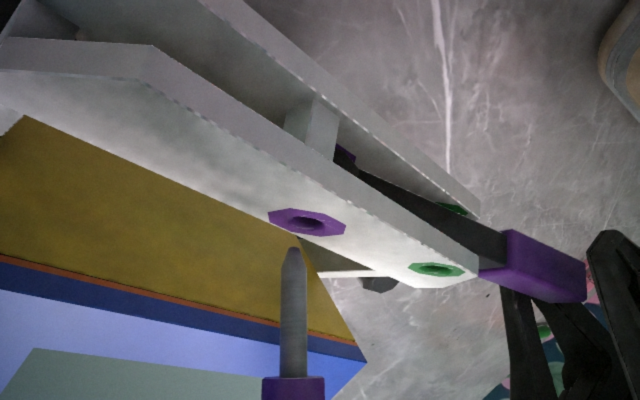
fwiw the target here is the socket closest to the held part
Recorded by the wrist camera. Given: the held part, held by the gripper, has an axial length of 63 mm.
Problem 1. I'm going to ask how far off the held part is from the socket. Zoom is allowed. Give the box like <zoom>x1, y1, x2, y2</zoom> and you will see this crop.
<zoom>140, 170, 370, 400</zoom>
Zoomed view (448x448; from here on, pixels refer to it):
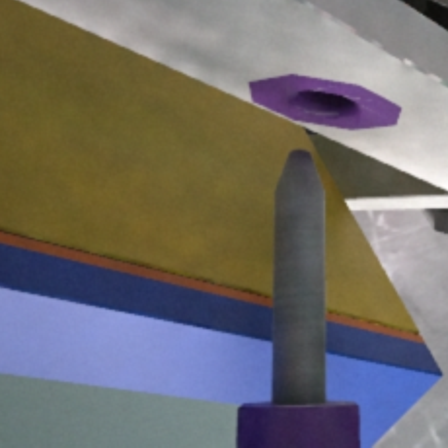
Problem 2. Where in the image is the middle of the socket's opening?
(324, 104)
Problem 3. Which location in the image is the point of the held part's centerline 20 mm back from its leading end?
(299, 325)
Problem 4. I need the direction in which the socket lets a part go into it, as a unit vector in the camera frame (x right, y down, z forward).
[0.16, -0.92, 0.35]
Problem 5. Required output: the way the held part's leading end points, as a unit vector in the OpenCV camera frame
[-0.02, -0.95, 0.32]
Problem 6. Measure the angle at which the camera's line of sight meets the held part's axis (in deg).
77
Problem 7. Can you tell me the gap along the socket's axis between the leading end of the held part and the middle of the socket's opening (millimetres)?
4
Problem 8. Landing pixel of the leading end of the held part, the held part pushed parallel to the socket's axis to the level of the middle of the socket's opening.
(305, 121)
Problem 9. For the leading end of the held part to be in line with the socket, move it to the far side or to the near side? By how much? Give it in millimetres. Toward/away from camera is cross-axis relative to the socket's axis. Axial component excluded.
8 mm to the near side
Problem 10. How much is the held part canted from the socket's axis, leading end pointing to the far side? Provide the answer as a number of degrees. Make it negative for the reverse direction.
-1
